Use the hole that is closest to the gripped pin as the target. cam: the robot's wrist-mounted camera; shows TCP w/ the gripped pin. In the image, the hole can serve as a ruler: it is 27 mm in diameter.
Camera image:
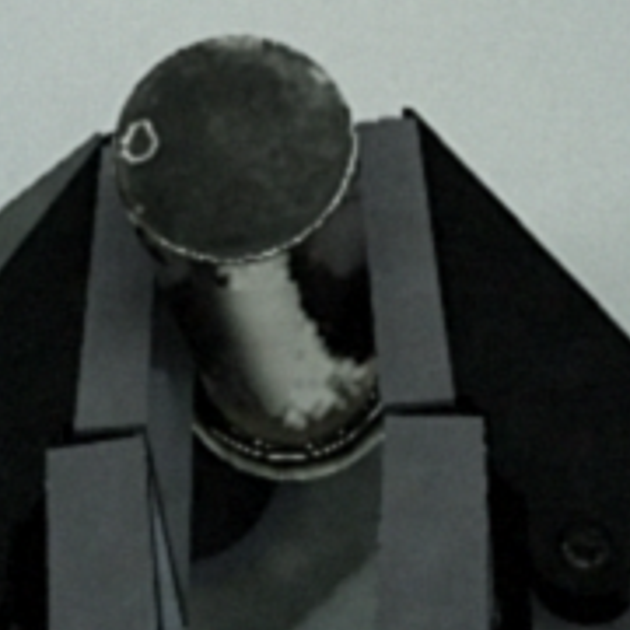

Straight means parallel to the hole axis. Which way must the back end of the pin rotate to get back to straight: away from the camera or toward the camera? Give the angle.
Away from the camera, 4°
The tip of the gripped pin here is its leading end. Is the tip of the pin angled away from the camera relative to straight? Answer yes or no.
yes
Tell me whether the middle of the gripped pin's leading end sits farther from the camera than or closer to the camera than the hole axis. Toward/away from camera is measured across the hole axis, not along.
Closer
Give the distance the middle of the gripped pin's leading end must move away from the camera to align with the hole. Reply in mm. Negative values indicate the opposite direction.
6
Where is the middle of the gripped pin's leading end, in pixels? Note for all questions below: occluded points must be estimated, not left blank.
[292, 363]
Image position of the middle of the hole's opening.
[176, 454]
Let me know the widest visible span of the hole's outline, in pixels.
215
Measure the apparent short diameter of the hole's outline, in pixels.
203
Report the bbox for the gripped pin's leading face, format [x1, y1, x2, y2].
[178, 251, 407, 482]
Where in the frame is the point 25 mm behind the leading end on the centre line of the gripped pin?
[273, 295]
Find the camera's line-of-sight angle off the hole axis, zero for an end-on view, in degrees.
19
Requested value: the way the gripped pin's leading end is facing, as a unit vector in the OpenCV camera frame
[0.11, 0.51, 0.85]
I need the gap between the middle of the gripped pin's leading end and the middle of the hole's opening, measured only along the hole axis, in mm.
33
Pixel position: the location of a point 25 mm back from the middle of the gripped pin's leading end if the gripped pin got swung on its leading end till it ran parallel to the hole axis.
[270, 277]
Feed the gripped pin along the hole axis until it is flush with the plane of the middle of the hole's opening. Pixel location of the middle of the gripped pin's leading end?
[314, 453]
